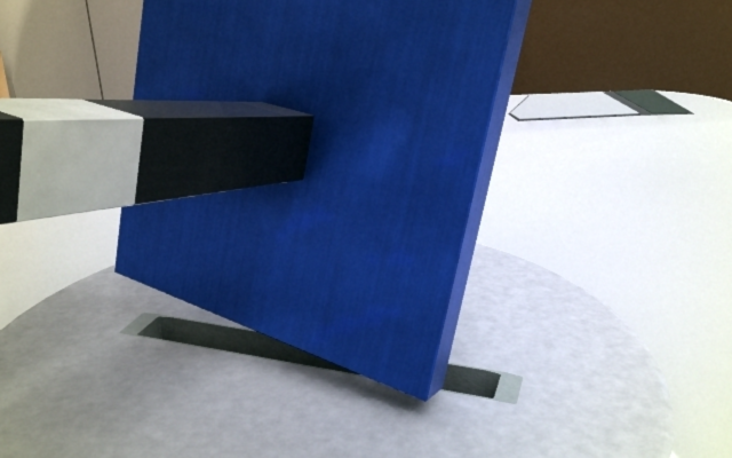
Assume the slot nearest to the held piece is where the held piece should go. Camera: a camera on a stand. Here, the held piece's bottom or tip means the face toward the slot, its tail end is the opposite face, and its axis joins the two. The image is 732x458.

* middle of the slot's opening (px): [310, 352]
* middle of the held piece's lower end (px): [264, 325]
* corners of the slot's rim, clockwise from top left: [136, 334], [159, 315], [501, 372], [493, 398]
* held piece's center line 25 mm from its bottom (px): [283, 206]
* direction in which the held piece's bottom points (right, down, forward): [-0.18, 0.95, 0.25]
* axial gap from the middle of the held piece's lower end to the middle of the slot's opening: 0.7 cm
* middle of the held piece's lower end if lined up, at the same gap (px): [308, 323]
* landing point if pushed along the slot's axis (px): [266, 355]
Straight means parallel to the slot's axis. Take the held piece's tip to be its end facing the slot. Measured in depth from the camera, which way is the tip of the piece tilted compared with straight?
Toward the camera
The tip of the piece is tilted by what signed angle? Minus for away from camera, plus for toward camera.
+7°
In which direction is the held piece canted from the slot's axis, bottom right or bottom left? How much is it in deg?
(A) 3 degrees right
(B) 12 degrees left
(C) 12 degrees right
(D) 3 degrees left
B
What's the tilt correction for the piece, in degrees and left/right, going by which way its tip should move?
12° right
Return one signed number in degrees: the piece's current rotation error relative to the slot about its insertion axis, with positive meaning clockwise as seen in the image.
11
